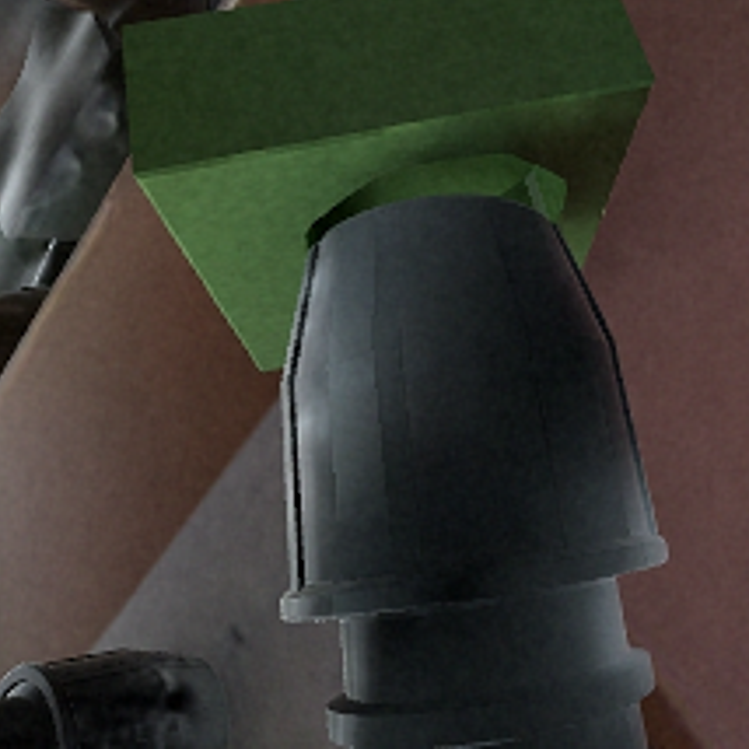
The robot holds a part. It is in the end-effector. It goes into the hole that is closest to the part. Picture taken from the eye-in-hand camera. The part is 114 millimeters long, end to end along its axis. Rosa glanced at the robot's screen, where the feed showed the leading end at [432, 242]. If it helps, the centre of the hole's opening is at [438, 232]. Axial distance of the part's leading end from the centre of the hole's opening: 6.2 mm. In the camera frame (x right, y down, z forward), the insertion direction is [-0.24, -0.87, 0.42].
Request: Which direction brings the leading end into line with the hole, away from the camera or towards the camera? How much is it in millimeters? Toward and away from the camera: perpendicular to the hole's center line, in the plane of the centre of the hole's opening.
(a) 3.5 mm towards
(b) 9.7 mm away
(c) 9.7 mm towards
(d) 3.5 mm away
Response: b

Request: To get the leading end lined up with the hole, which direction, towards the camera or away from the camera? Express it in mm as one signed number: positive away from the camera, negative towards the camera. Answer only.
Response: +9.7

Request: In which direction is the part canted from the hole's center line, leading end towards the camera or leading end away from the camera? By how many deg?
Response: Towards, 5°

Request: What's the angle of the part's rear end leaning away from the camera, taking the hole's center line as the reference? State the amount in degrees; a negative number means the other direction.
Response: +5

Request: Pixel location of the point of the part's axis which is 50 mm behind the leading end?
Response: [483, 624]

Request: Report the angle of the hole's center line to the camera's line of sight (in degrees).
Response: 63°

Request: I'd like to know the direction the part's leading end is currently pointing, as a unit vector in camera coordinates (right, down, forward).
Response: [-0.14, -0.92, 0.35]

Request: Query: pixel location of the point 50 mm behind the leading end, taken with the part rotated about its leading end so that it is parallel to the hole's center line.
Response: [527, 616]

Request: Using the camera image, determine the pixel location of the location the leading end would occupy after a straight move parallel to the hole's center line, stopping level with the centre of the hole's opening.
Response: [423, 205]
